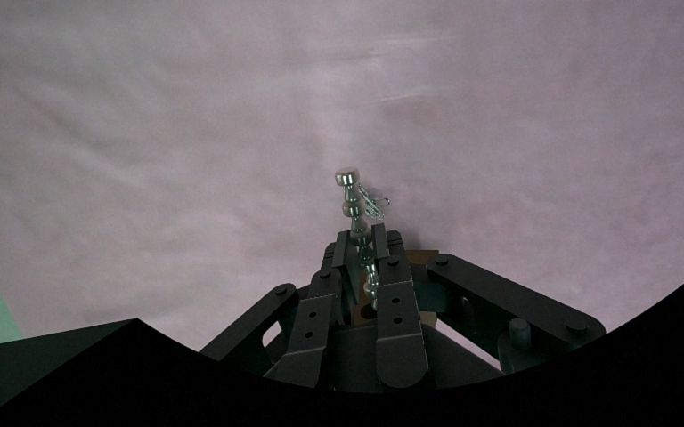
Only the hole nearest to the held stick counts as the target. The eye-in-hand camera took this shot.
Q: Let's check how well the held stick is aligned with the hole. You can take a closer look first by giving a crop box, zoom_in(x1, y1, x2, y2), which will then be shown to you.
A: zoom_in(330, 250, 430, 350)
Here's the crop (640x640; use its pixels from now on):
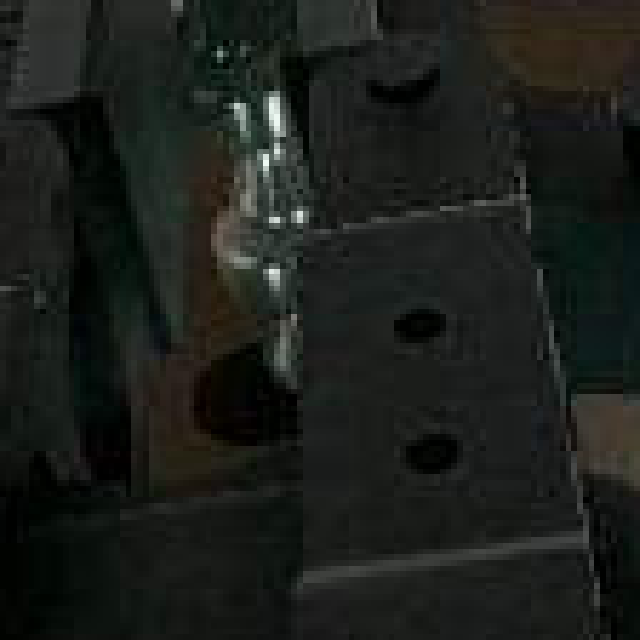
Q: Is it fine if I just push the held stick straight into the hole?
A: Not yet. Move the held stick 5 mm left and 2 mm farther from the camera. Then guide it straight in.
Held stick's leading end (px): (319, 367)
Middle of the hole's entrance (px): (265, 390)
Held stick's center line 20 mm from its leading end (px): (269, 180)
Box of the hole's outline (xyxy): [189, 338, 342, 445]
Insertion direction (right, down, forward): [0.26, 0.89, 0.38]
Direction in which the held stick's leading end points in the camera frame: [0.26, 0.89, 0.37]
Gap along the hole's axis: 3 mm
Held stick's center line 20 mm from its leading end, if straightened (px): (268, 181)
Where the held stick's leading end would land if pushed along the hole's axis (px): (326, 392)
